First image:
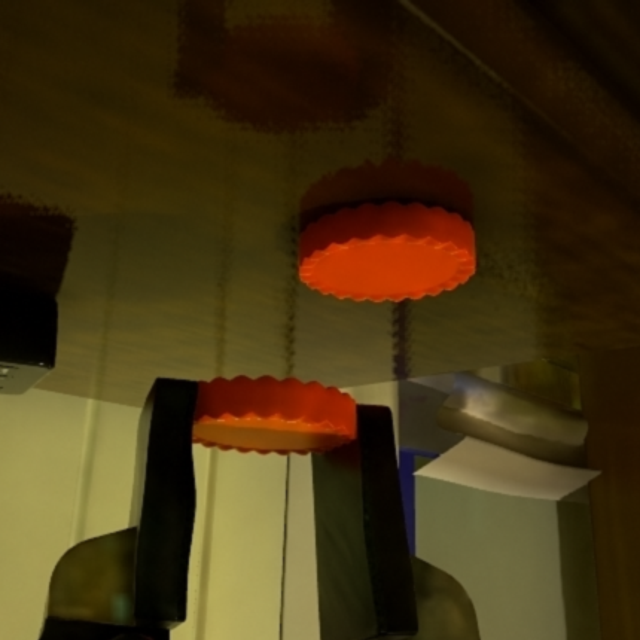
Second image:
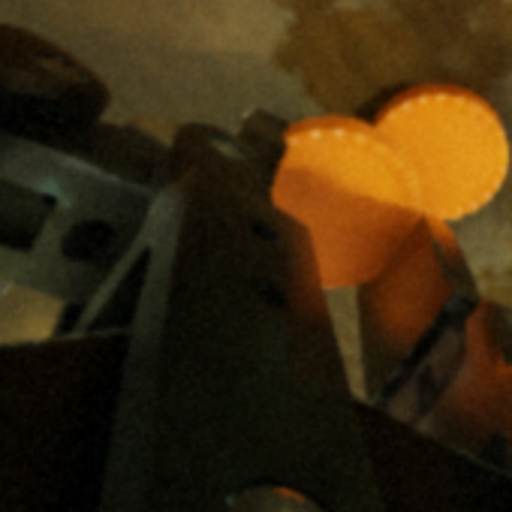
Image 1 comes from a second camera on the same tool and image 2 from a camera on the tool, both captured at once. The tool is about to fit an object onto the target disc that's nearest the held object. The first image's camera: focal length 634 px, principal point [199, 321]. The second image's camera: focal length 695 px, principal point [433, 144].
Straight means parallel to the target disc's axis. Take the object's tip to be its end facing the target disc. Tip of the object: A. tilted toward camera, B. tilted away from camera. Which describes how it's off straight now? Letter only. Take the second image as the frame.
B
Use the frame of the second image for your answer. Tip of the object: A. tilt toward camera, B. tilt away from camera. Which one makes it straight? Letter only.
A
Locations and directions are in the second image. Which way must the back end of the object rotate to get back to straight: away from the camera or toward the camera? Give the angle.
Away from the camera, 4°
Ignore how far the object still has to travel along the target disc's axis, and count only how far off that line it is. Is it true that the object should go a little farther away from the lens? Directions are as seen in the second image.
Yes
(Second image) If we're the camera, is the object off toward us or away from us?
toward us
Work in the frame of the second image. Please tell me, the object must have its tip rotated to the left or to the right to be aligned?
To the right.
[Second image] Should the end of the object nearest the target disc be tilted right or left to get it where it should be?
right
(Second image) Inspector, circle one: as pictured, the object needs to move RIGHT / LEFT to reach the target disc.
Right
